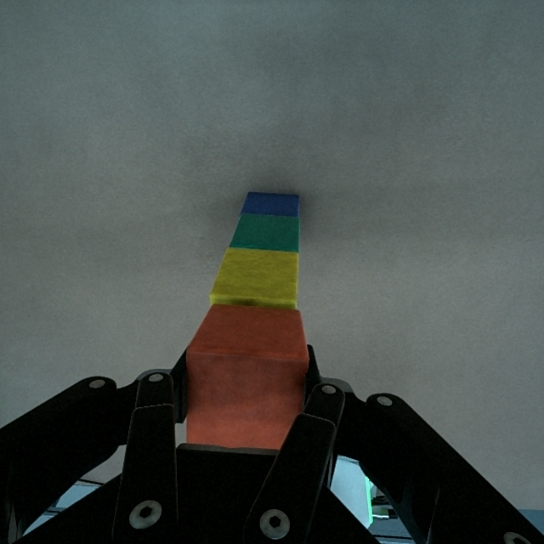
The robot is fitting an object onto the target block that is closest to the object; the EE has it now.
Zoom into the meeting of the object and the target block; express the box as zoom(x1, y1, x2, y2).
zoom(110, 260, 370, 520)
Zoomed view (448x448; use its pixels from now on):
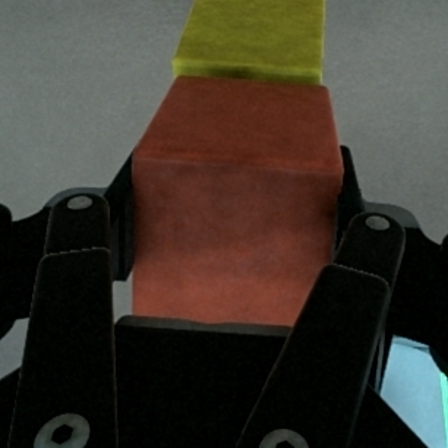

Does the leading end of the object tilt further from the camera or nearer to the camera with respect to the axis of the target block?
Further

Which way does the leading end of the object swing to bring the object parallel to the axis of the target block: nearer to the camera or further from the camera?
Nearer

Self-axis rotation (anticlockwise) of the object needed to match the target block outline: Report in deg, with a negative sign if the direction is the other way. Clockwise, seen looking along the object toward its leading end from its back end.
2

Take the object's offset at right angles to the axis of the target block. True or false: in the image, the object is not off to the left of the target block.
True

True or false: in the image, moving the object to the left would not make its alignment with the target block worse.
True

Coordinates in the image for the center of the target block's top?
[246, 117]

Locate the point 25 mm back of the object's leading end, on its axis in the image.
[241, 190]

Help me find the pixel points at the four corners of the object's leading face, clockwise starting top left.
[176, 72], [329, 84], [315, 219], [173, 208]

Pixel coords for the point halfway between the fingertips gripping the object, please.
[244, 167]

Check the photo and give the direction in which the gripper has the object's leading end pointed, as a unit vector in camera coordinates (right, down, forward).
[0.02, -0.25, 0.97]

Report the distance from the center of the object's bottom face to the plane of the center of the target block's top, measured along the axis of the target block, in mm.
13.3

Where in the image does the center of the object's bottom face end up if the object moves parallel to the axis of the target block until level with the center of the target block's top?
[253, 118]

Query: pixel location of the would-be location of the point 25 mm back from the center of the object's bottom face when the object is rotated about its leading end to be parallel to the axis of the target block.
[236, 215]
